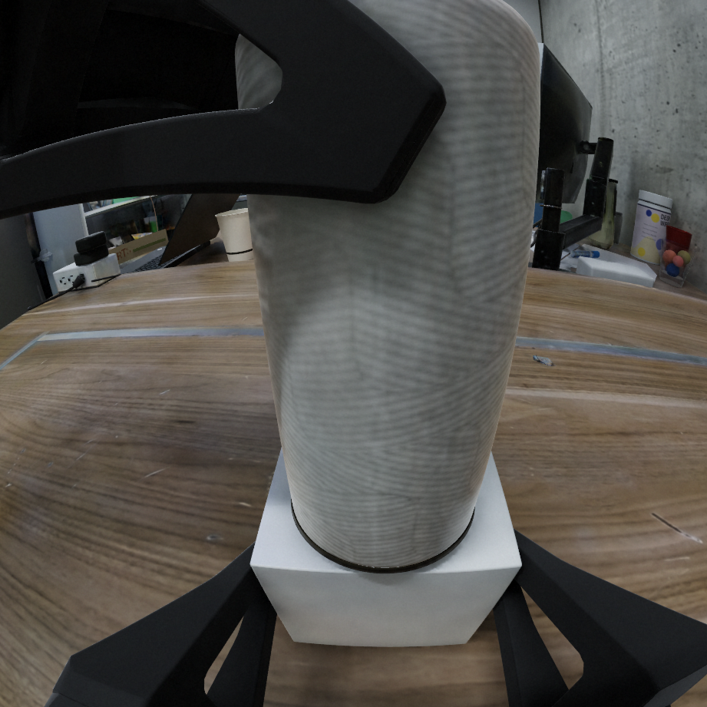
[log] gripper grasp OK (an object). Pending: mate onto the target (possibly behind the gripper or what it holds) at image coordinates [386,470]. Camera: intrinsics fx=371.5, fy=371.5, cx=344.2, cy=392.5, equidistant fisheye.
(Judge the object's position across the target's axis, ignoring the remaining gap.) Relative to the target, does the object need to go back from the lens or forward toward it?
Back from the lens, 11.2 mm.
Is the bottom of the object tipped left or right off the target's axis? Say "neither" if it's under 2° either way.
neither
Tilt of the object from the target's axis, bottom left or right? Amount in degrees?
1° left
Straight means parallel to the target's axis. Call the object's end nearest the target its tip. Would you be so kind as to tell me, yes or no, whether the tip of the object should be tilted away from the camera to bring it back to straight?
Yes
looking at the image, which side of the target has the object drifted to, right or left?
left
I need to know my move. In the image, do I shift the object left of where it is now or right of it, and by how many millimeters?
Right of it, 0.7 mm
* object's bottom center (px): (383, 494)
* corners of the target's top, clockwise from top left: (293, 401), (476, 400), (524, 566), (247, 565)
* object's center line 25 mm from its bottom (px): (387, 416)
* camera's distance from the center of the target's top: 10.7 cm
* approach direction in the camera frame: [0.05, 0.82, 0.58]
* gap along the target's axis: 2.7 mm
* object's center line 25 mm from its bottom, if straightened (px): (385, 420)
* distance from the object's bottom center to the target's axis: 11.2 mm
